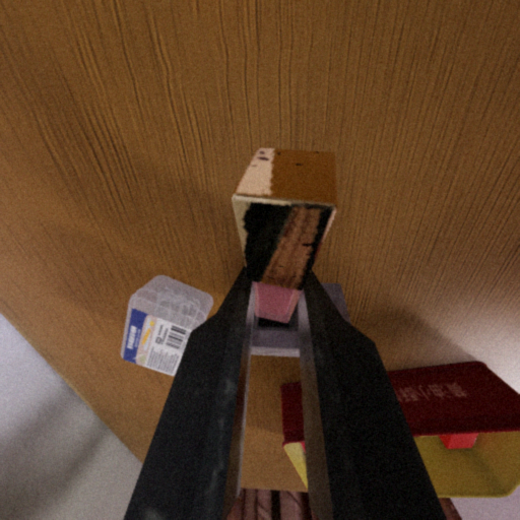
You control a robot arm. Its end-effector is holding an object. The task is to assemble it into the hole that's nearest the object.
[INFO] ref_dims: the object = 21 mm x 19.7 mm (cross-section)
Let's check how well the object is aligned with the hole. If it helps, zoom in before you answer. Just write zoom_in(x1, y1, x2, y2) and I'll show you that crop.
zoom_in(190, 210, 370, 390)
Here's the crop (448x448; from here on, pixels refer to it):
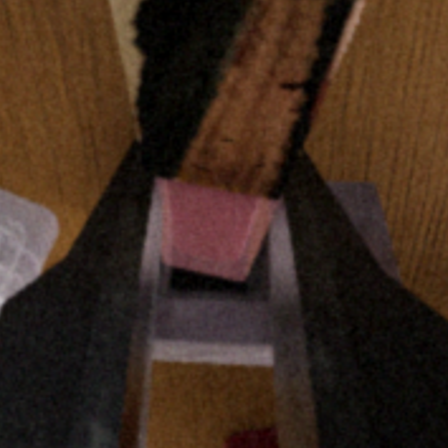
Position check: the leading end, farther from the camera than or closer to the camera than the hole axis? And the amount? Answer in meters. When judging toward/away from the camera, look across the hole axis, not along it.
0.0000 m
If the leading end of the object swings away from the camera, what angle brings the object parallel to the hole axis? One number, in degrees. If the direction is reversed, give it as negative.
-1.3
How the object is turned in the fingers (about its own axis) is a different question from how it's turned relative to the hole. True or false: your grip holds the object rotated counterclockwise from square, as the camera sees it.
False
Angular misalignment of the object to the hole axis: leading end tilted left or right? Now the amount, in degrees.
Left, 0.5°
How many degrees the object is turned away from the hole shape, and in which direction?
10.4° clockwise
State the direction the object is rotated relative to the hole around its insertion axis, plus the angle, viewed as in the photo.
clockwise, 10.4°
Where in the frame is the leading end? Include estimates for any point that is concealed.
(210, 231)
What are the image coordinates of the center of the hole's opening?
(211, 240)
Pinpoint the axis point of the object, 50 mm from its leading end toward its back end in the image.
(223, 113)
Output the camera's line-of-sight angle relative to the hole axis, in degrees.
19.9°
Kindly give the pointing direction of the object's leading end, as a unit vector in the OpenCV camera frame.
[0.03, 0.57, 0.82]
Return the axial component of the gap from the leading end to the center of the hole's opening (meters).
0.0065 m
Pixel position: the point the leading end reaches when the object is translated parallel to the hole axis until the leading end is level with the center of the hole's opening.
(209, 240)
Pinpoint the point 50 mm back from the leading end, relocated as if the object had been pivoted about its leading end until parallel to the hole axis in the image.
(221, 106)
